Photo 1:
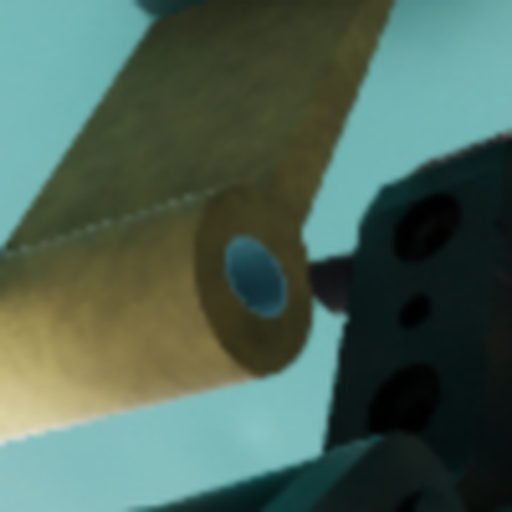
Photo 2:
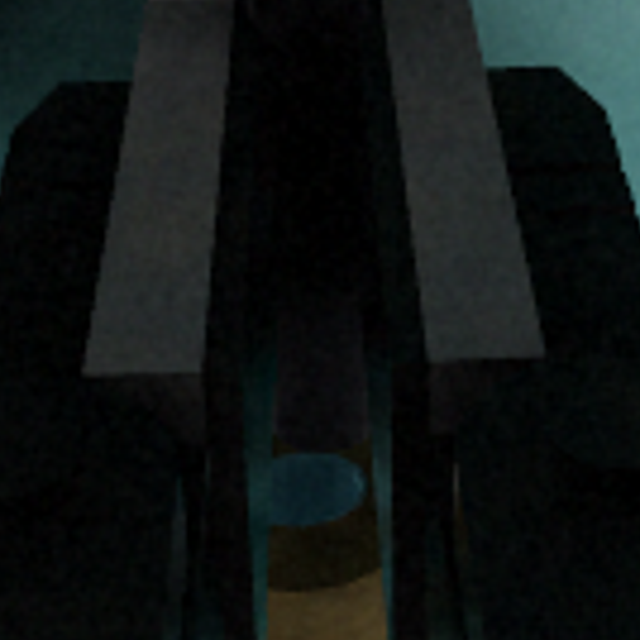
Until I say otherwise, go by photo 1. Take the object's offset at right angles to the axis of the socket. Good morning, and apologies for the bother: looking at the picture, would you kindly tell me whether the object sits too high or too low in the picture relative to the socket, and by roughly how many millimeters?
Too low, by 2.7 mm
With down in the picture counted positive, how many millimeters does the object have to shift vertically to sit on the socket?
-2.7 mm
